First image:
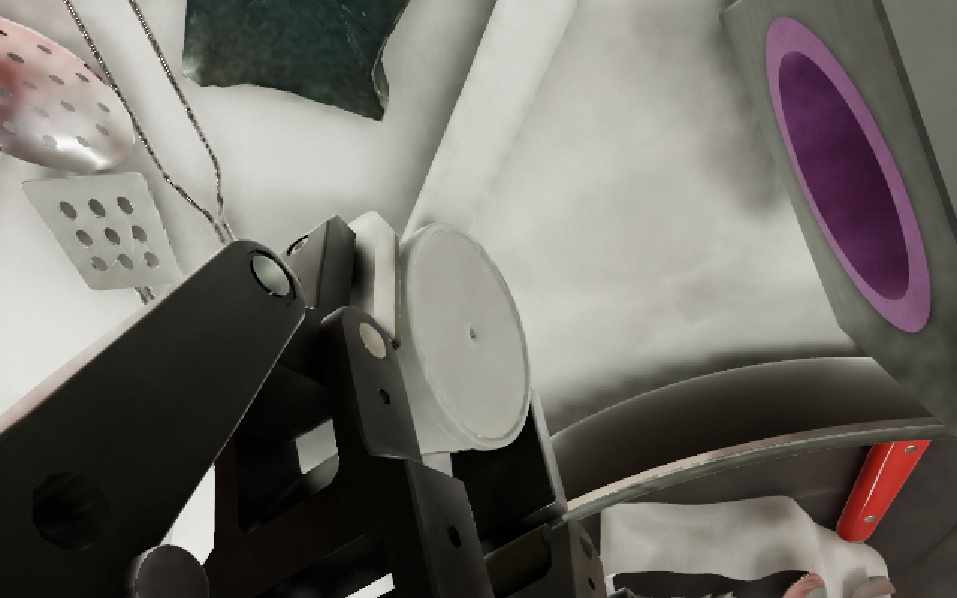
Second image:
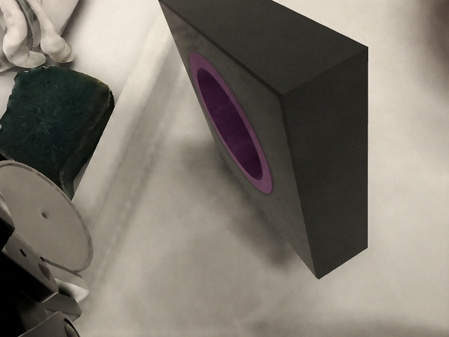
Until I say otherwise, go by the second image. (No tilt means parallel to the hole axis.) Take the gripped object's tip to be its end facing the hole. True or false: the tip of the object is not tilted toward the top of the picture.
False
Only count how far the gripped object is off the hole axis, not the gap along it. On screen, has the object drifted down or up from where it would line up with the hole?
Up
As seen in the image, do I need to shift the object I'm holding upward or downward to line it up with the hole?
downward
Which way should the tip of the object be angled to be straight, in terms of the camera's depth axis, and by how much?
Away from the camera, 9°
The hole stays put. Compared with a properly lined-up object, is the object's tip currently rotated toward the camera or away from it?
The tip is rotated 9° toward the camera.
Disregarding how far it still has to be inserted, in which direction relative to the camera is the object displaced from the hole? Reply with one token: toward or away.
toward
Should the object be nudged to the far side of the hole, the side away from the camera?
Yes
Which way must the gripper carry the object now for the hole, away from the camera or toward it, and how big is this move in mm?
Away from the camera, 3 mm.
